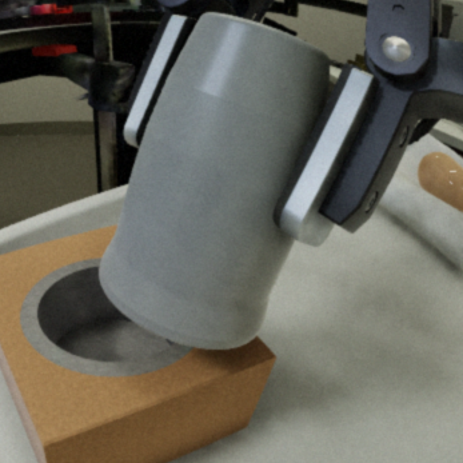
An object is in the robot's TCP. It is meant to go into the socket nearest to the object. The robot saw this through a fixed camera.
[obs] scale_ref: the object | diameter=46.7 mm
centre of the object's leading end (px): [182, 291]
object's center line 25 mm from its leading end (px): [211, 209]
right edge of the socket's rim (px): [188, 313]
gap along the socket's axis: 15 mm
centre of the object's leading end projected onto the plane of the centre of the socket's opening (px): [176, 332]
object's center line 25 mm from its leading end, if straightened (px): [191, 208]
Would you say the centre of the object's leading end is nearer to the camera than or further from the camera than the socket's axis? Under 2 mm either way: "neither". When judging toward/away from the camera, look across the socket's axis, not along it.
nearer
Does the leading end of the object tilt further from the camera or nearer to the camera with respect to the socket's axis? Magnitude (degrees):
nearer, 3 degrees
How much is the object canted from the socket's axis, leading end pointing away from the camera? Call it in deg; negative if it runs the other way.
-3
